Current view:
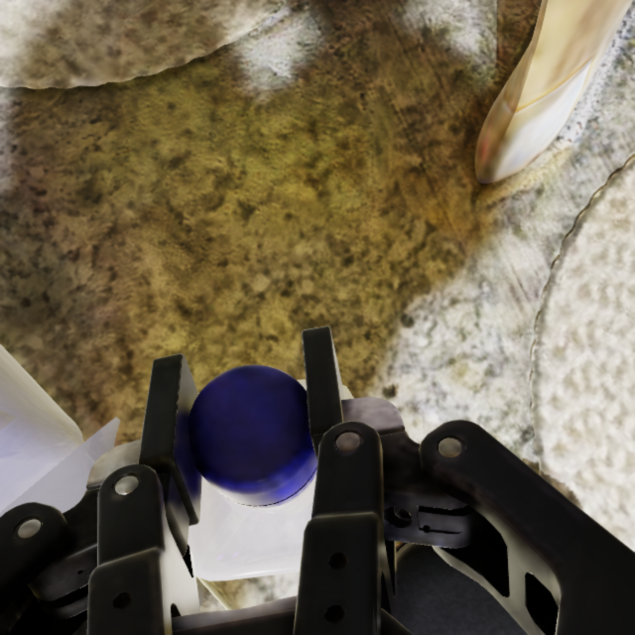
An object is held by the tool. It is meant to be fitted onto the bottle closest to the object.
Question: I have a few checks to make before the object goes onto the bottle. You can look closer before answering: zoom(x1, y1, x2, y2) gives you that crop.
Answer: zoom(160, 310, 380, 530)
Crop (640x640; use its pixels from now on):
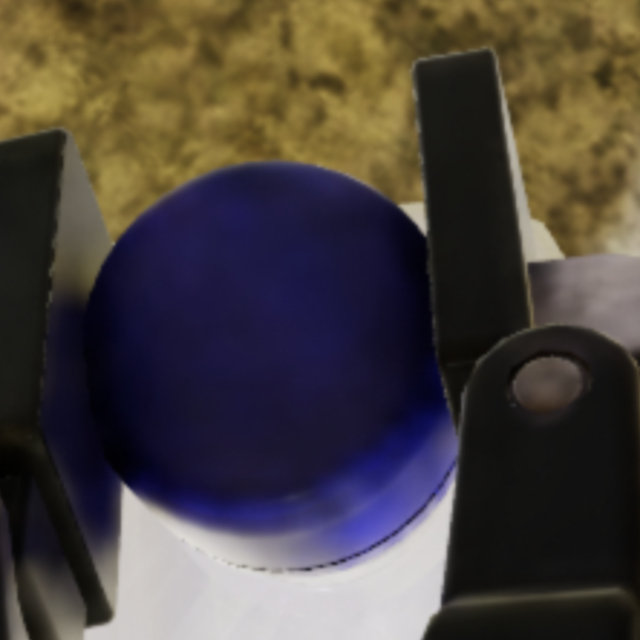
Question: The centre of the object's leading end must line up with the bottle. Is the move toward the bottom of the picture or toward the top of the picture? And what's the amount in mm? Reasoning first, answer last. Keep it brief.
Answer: Lower end at [301, 394], bottle at [316, 419]
Gap along the axis ≈ 5.0 mm
Pushed straight on, it lands at [302, 400]
Its miss has a component of 18.9 px toward the top of the picture
Scale that way ≈ 11.55 px/mm
Offset = 18.9 / 11.55 = 1.6 mm
Answer: down, 1.6 mm
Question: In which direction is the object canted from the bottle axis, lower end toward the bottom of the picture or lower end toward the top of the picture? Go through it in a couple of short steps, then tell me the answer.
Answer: Lower end at [301, 394]
20 mm back along its center line: [254, 332]
If it were straight, that would be at [296, 364]
The difference has a component of 32.5 px toward the top of the picture
At about 13.08 px/mm, that's 32.5 / 13.08 = 2.5 mm
Its rear end leans asin(2.5 / 20) = 7° that way, so its lower end points toward the bottom of the picture
Answer: down
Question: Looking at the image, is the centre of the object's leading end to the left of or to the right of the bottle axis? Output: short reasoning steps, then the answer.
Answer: Lower end at [301, 394], bottle at [316, 419]
Gap along the axis ≈ 5.0 mm
Pushed straight on, it lands at [302, 400]
Its miss has a component of 14.4 px to the left
Scale that way ≈ 11.45 px/mm
Offset = 14.4 / 11.45 = 1.3 mm
Answer: left
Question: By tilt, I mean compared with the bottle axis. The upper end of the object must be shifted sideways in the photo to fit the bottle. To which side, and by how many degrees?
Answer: Right, 9°
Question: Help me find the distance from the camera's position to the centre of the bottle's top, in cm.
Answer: 19.1 cm
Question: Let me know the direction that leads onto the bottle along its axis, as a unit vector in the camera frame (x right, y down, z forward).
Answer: [-0.05, 0.28, 0.96]
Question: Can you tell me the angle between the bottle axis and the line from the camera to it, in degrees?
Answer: 6°
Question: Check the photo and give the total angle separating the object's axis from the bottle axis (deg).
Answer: 12°
